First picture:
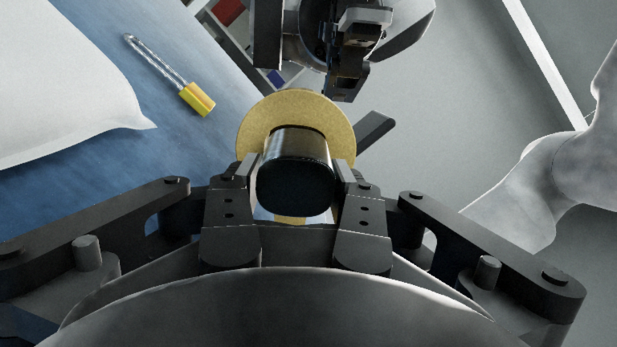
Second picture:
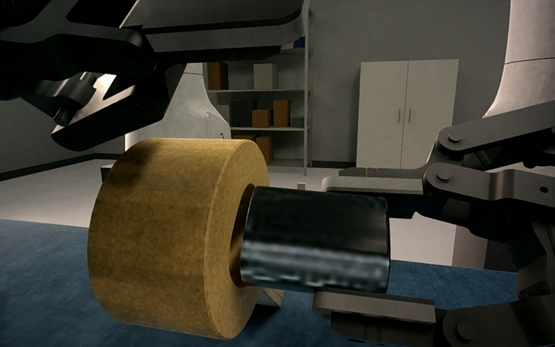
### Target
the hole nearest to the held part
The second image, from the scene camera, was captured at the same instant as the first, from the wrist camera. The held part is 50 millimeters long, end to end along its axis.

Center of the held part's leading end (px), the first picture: [296, 153]
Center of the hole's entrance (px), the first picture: [296, 152]
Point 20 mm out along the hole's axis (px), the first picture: [295, 160]
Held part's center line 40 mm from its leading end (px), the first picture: [296, 180]
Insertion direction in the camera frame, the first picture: [-0.02, -0.31, 0.95]
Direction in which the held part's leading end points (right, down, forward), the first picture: [-0.03, -0.40, 0.92]
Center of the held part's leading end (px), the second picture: [252, 234]
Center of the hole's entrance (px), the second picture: [247, 235]
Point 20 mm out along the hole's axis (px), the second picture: [297, 239]
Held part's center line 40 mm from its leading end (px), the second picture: [355, 245]
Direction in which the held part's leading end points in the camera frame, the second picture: [-0.99, -0.08, 0.14]
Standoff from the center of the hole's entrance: 1.9 mm
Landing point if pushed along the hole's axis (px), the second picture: [248, 234]
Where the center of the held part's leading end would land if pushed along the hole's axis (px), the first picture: [296, 152]
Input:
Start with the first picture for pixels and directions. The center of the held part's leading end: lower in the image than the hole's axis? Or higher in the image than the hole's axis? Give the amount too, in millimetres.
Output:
Lower, 0.3 mm
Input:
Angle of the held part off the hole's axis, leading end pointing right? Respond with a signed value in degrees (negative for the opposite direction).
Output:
-1
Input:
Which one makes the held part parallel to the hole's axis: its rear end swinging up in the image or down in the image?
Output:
Up
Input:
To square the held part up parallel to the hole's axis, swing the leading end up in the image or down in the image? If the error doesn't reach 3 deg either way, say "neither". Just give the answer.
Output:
Down
